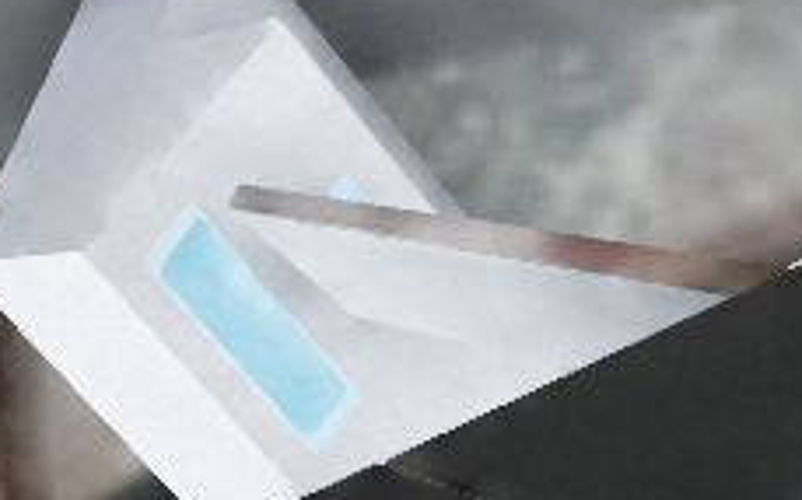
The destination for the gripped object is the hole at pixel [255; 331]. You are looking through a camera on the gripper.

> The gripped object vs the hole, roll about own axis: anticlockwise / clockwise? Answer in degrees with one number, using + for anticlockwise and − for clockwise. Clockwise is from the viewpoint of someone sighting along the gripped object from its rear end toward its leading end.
11

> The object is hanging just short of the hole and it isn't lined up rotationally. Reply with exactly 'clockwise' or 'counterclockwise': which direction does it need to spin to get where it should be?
clockwise

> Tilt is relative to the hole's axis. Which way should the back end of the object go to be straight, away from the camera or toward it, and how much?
Away from the camera, 3 degrees.

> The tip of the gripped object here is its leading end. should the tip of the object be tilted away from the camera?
no

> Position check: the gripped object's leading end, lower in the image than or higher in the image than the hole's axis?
Higher

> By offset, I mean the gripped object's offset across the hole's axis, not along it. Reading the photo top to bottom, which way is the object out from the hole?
Toward the top

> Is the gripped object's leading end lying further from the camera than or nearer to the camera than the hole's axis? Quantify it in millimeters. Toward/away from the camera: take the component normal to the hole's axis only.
Nearer, 0.2 mm

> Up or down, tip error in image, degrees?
Up 9°

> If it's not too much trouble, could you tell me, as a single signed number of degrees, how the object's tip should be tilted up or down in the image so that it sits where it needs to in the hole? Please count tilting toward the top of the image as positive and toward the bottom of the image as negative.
-9°

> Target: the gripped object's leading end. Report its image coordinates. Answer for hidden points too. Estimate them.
(292, 251)

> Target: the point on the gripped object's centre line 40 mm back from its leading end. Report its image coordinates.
(572, 310)

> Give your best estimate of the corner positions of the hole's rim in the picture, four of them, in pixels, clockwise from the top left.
(199, 216), (349, 388), (309, 443), (155, 270)

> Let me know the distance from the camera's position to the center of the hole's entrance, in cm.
20.4 cm

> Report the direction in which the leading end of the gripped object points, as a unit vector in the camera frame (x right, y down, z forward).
[-0.59, -0.08, 0.80]

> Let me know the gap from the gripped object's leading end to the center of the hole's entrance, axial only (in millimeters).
7.1 mm

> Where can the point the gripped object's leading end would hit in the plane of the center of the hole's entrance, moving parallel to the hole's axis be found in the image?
(248, 255)
